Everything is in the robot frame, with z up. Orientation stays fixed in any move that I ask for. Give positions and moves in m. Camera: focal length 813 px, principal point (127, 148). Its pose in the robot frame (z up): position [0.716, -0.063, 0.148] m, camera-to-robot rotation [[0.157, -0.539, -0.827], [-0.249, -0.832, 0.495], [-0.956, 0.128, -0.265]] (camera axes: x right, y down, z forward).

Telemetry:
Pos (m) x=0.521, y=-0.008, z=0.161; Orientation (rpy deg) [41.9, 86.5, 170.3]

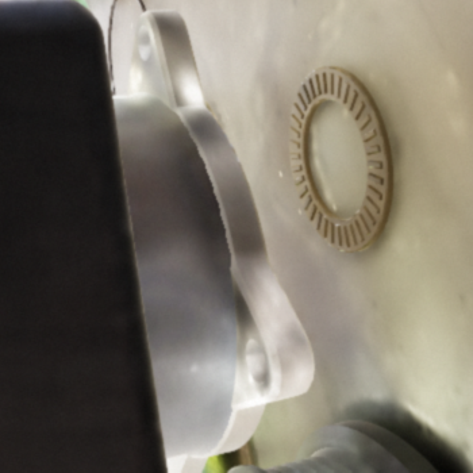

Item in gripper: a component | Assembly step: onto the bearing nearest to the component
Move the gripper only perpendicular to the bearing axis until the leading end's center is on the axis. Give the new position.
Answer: x=0.536, y=0.013, z=0.161

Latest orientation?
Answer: [41.9, 86.5, 170.3]

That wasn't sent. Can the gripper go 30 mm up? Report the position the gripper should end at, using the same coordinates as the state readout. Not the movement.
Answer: x=0.521, y=-0.008, z=0.191
